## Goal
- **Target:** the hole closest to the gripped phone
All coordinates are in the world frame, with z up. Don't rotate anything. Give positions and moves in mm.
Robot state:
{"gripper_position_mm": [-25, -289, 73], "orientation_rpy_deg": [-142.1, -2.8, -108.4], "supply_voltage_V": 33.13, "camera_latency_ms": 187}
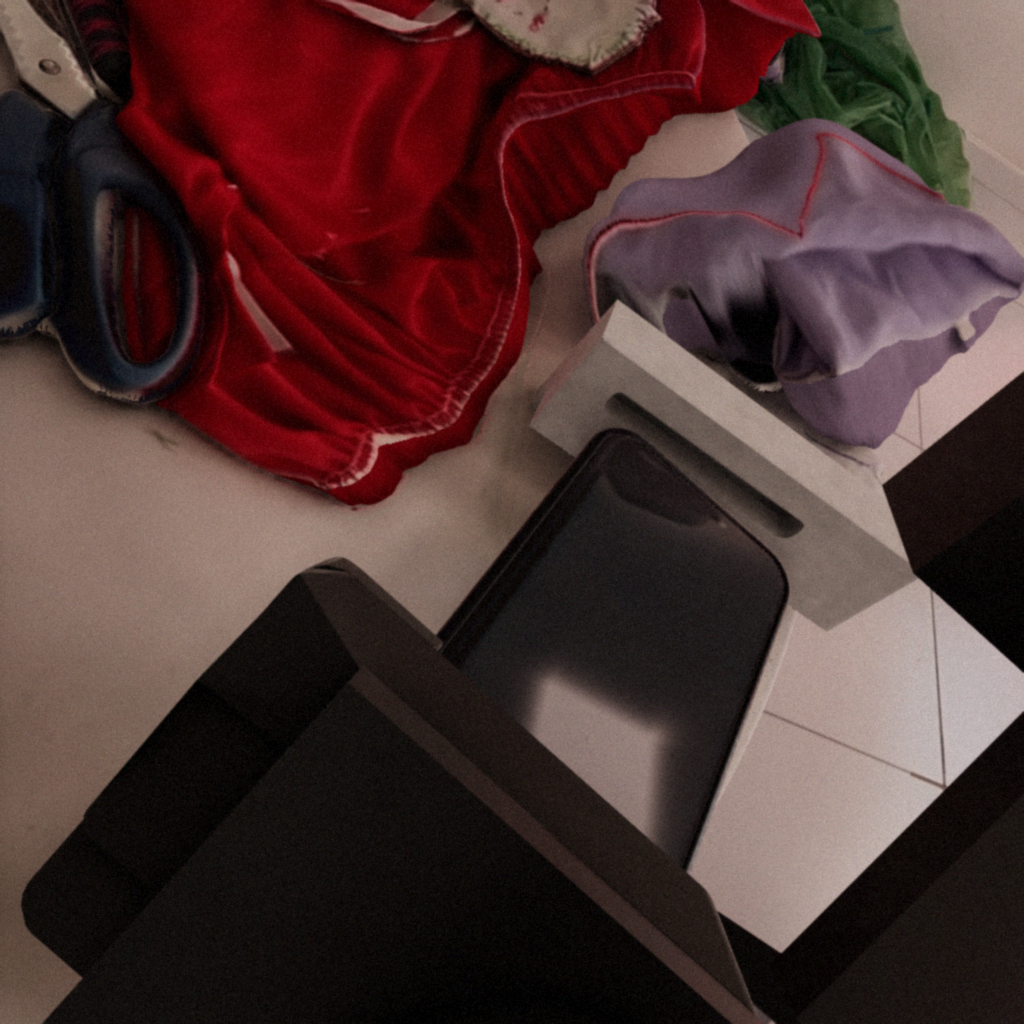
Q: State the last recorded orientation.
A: [-142.1, -2.8, -108.4]
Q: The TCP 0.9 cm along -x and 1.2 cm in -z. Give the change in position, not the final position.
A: [-9, 0, -12]
